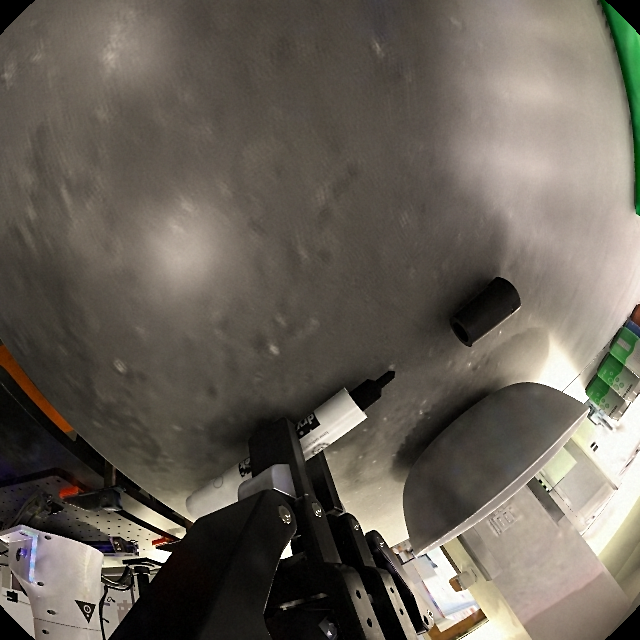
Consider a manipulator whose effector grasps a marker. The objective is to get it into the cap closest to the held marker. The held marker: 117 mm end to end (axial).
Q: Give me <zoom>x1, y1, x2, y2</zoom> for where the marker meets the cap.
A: <zoom>280, 290, 470, 480</zoom>
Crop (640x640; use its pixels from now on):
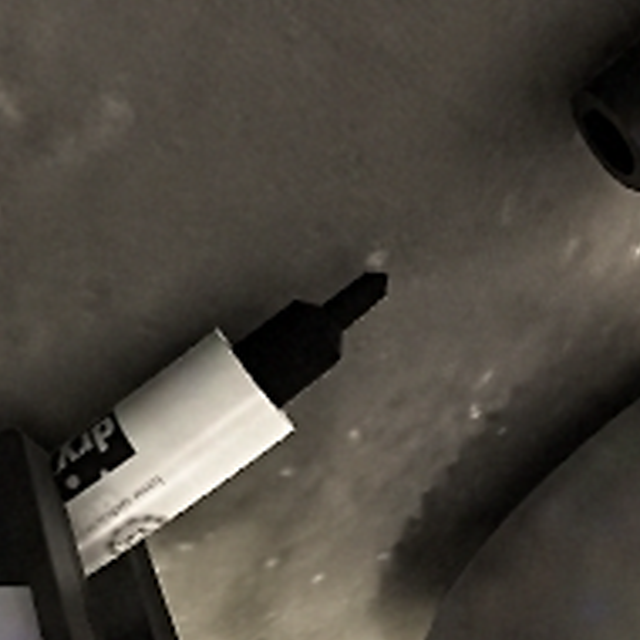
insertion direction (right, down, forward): [0.83, -0.55, -0.01]
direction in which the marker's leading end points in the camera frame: [0.79, -0.61, 0.03]
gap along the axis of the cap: 34.2 mm
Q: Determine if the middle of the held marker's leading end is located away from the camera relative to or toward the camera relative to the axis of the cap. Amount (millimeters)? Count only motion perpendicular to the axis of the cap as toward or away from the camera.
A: toward, 1.8 mm
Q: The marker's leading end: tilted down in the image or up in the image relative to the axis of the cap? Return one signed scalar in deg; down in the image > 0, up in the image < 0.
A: -5
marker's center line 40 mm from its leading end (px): [133, 469]
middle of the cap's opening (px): [608, 141]
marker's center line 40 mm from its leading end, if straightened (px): [119, 447]
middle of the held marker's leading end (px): [388, 273]
